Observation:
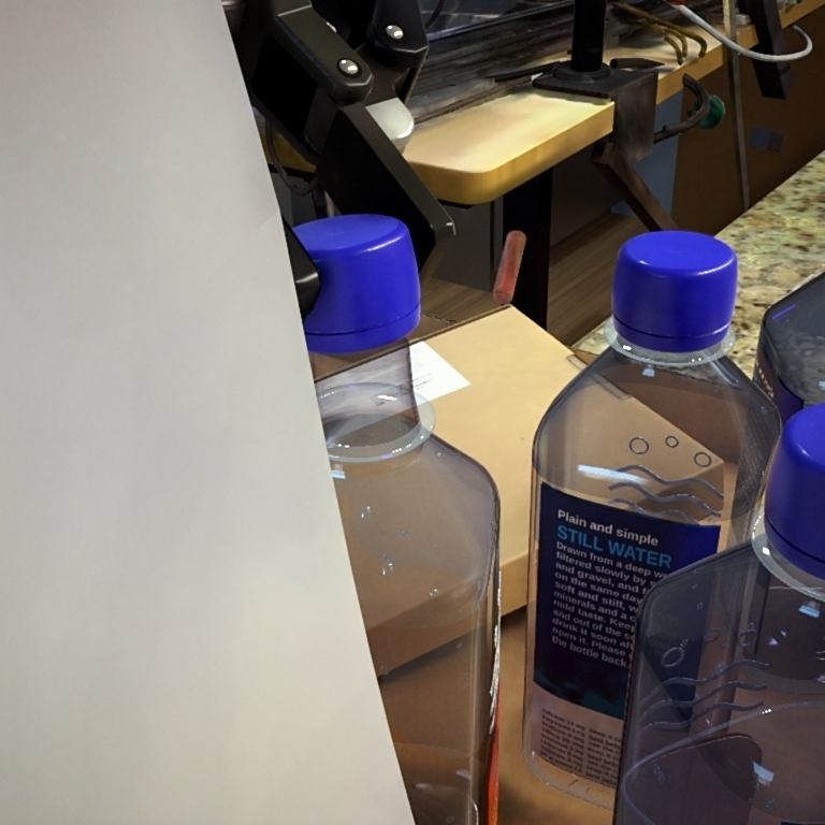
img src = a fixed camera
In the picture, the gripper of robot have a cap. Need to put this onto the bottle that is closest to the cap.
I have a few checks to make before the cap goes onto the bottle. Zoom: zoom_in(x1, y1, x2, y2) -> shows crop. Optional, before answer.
zoom_in(220, 160, 480, 420)
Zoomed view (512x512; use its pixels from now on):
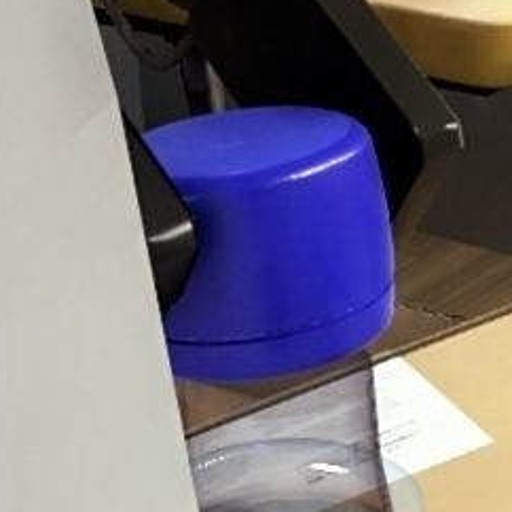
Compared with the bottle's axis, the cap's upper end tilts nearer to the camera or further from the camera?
Further
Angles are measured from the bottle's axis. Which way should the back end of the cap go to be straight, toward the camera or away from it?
Toward the camera, by 6°.
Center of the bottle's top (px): x=271, y=369
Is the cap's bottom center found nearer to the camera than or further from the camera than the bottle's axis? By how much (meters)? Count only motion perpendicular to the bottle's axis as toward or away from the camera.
0.000 m
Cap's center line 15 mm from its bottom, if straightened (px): x=254, y=205
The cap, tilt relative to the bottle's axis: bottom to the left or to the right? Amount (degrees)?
5° right
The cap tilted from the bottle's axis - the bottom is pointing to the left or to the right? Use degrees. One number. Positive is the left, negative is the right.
-5
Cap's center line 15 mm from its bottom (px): x=242, y=201
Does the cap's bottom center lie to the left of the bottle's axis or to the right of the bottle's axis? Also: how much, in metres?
0.001 m left
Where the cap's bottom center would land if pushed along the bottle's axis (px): x=266, y=370
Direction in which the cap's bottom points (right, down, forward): [0.12, 0.90, 0.43]
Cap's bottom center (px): x=263, y=332
